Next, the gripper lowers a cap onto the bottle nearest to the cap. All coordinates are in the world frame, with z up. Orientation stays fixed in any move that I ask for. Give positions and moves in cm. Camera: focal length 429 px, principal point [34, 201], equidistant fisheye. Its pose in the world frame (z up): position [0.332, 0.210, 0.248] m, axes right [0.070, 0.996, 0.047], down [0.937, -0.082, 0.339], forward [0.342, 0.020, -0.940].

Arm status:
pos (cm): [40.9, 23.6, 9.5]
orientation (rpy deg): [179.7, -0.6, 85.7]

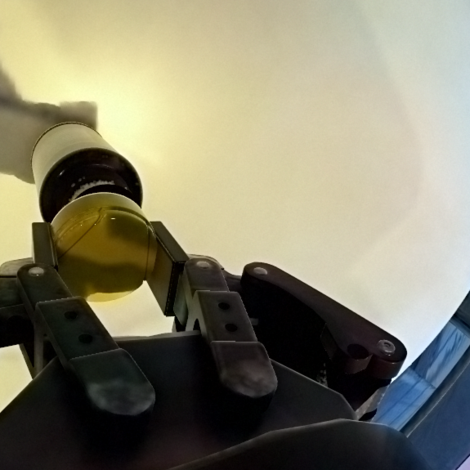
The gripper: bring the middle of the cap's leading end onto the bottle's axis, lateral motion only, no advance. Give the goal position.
[40.7, 24.1, 9.5]

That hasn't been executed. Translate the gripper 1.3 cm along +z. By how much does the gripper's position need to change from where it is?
[0.0, 0.0, 1.3]
